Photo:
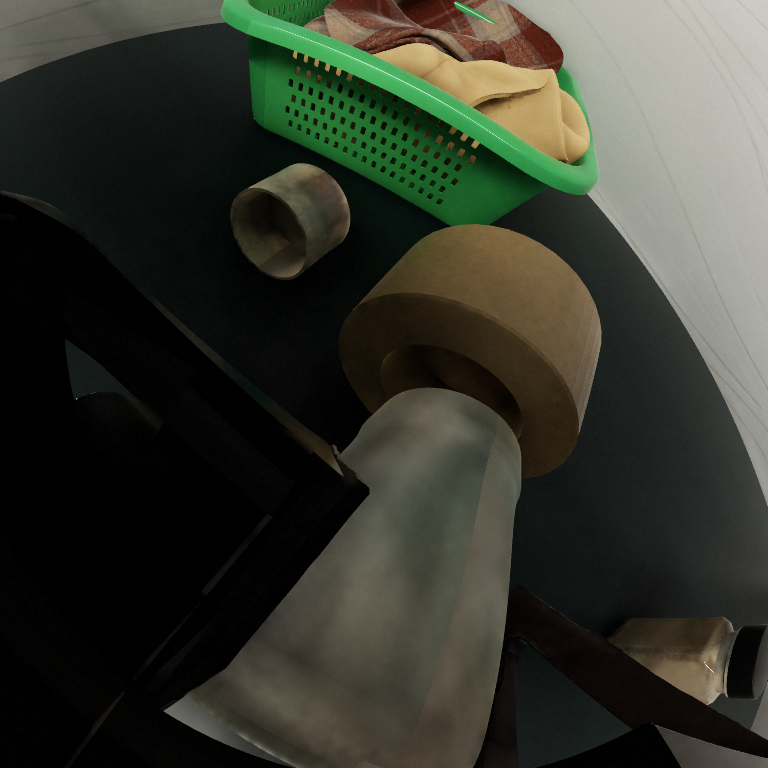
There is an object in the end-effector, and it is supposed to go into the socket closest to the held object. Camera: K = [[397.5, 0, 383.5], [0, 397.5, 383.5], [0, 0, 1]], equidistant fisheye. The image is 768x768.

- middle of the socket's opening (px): x=448, y=404
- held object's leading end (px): x=445, y=450
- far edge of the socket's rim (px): x=431, y=437
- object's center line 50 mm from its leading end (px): x=375, y=597
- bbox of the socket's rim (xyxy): [380, 344, 522, 452]
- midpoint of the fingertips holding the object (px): x=415, y=546
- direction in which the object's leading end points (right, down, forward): [0.40, -0.57, 0.72]
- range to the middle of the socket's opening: 13.5 cm
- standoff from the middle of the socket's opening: 0.0191 m
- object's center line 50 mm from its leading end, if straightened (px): x=357, y=598
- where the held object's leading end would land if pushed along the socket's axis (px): x=470, y=403
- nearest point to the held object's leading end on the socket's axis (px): x=422, y=448

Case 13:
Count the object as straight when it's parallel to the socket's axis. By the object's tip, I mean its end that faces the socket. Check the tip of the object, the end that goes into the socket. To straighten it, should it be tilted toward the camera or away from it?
Toward the camera

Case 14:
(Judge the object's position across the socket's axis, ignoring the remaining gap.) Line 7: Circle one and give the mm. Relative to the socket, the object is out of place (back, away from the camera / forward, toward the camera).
Forward, toward the camera, 6.7 mm

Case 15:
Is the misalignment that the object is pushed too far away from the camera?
No

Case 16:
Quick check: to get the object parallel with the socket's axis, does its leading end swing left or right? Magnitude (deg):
right, 3 degrees

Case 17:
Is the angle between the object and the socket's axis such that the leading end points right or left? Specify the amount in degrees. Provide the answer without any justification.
left, 3 degrees
